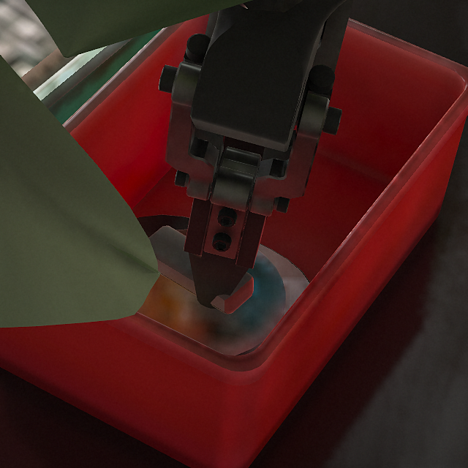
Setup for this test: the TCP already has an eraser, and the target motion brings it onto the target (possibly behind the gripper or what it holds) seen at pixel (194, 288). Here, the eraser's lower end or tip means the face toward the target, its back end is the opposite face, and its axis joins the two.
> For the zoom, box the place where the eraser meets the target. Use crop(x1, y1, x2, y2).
crop(90, 170, 340, 420)
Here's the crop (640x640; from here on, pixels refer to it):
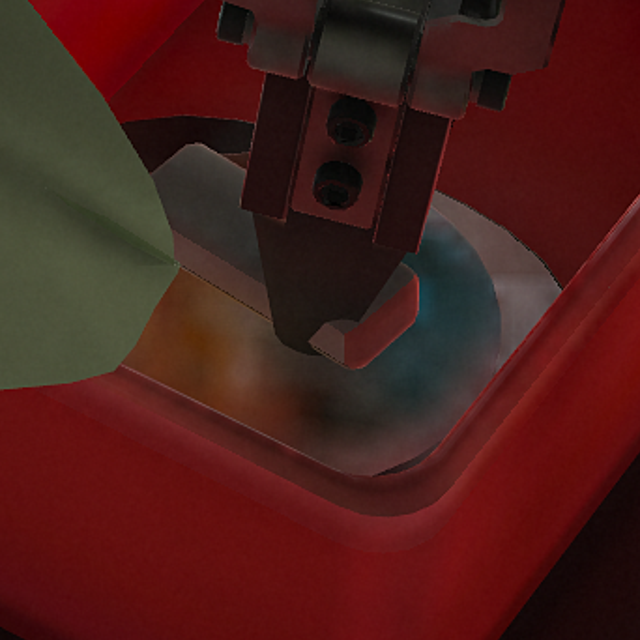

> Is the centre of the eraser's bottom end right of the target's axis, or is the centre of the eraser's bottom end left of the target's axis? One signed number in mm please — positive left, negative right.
-0.4

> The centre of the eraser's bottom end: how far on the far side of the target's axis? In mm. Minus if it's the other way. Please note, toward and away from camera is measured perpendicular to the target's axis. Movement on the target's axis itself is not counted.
0.3

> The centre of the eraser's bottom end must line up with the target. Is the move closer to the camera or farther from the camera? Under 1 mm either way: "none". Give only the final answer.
none

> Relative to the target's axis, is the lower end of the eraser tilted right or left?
right

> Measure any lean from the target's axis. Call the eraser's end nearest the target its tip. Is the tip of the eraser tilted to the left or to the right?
The tip is tilted to the right.

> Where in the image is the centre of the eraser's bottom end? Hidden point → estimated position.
[273, 281]

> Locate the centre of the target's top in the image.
[268, 304]

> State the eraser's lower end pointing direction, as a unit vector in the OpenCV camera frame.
[-0.01, 0.71, 0.70]

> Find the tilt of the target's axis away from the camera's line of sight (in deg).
43°

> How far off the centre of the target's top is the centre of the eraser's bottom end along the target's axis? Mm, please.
3.8 mm

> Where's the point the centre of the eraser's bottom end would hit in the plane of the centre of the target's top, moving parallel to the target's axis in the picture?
[271, 303]
